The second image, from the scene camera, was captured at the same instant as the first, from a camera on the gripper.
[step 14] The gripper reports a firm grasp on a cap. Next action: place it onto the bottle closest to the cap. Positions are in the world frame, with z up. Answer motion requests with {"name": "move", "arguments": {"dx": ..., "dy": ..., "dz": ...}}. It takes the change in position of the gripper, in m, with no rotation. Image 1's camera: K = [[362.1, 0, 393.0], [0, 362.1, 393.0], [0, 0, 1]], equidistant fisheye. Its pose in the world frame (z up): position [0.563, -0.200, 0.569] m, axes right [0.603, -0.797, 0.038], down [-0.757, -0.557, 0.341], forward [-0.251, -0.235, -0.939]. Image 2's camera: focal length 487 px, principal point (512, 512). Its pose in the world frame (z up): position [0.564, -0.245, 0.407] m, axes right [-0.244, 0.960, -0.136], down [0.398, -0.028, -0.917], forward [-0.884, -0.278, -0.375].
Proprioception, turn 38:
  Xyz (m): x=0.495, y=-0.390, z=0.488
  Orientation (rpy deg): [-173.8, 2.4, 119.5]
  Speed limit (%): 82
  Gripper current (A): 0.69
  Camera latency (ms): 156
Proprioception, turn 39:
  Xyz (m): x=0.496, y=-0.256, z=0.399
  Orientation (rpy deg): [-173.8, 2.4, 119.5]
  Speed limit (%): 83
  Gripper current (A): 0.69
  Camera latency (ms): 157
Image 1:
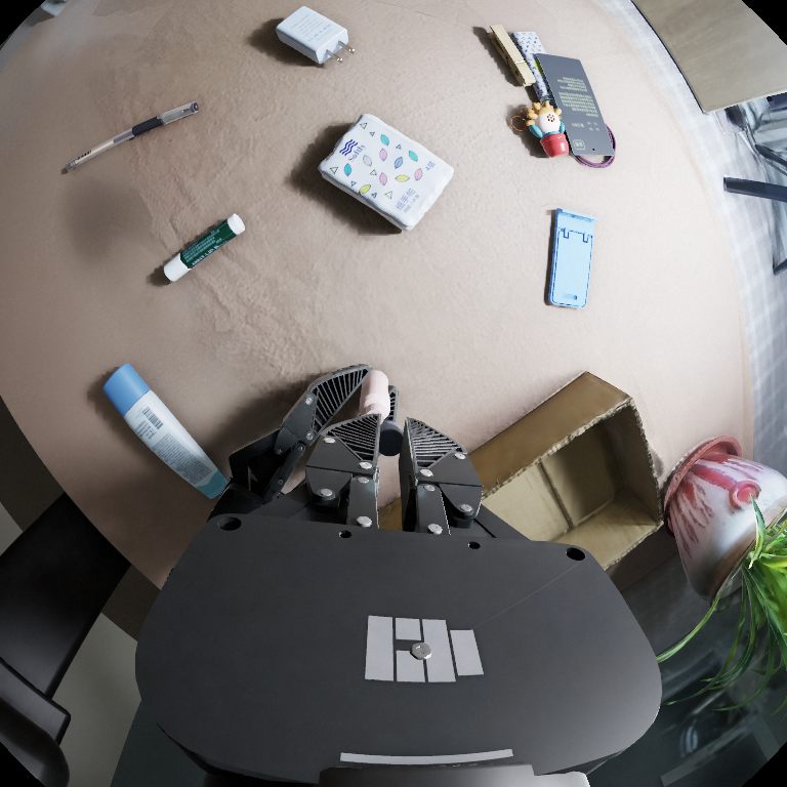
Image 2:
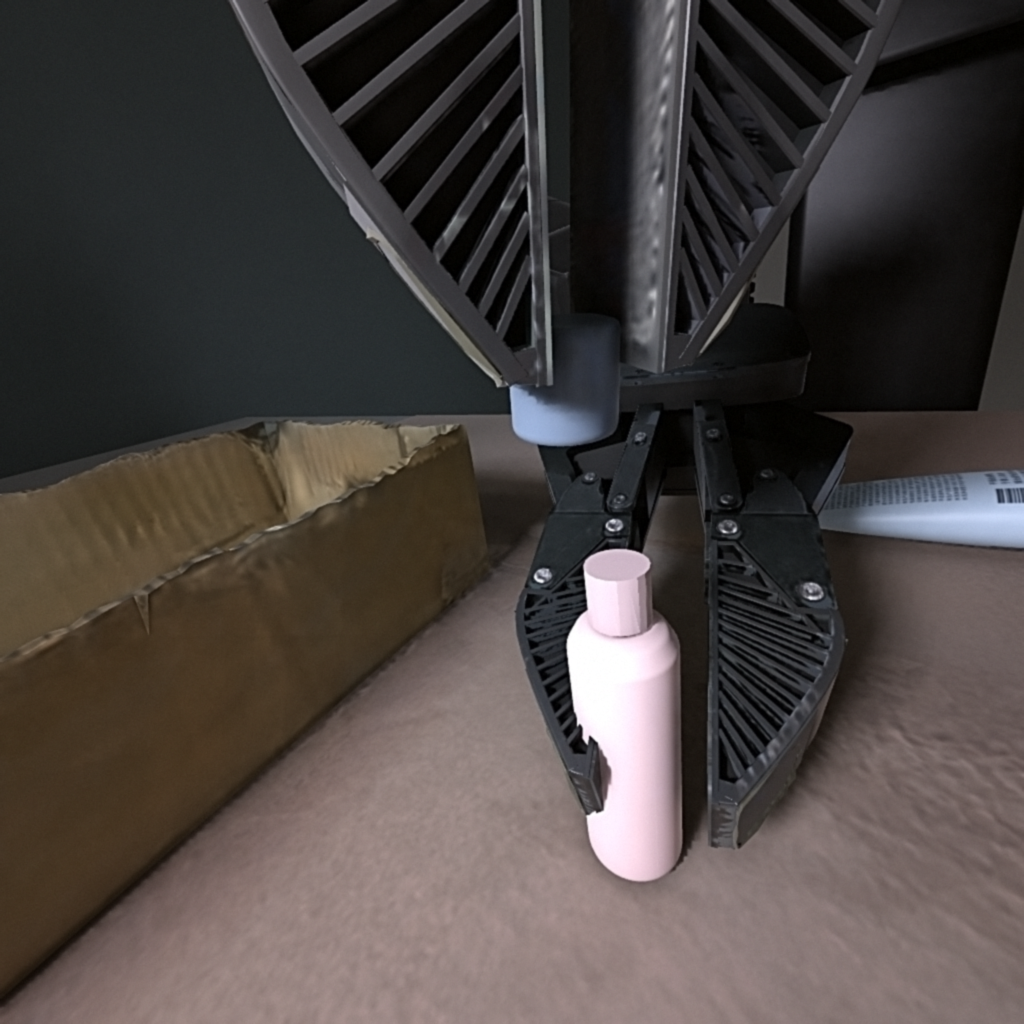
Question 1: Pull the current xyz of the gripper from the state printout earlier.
x=0.496, y=-0.256, z=0.399
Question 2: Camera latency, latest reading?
157 ms
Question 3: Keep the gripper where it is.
{"name": "move", "arguments": {"dx": 0.000, "dy": 0.000, "dz": 0.000}}
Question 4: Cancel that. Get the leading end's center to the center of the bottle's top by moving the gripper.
{"name": "move", "arguments": {"dx": -0.007, "dy": 0.006, "dz": -0.026}}
